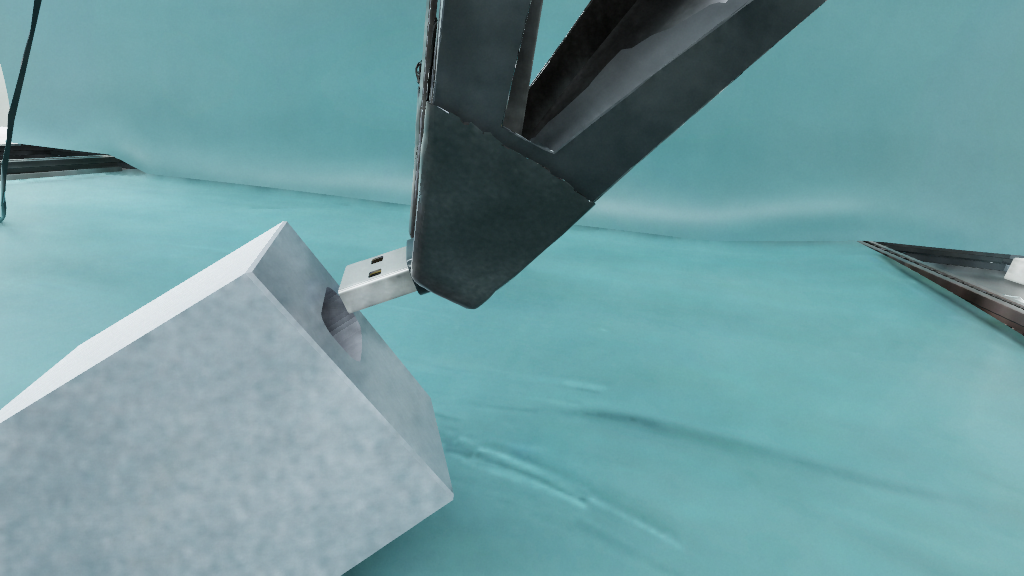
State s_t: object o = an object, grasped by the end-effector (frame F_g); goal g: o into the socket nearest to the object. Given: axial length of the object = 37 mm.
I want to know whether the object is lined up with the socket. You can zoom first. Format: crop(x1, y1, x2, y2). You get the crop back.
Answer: crop(270, 190, 470, 390)
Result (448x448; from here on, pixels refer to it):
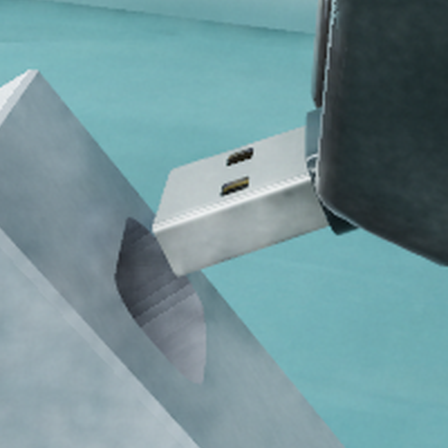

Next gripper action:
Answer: Tilt the object's rear end 14° toward the top of the picture and 2° to the far side, pivoting on its leading end. Move the object 4.4 mm toward the bottom of the picture and 4.2 mm to the near side. Then slide it straight in.

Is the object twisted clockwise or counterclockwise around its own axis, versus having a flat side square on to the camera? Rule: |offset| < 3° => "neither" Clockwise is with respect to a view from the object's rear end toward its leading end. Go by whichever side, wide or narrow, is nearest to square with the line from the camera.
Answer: Counterclockwise

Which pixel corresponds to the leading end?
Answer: (174, 220)

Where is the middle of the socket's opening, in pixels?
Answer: (164, 297)

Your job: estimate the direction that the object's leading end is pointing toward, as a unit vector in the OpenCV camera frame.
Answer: [-0.94, 0.32, -0.07]

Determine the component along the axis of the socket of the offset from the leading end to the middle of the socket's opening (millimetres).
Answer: 2.9 mm

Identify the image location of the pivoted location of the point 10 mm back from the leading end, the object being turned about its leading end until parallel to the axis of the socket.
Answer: (284, 152)

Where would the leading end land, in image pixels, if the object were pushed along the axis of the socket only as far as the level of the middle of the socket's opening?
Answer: (142, 240)
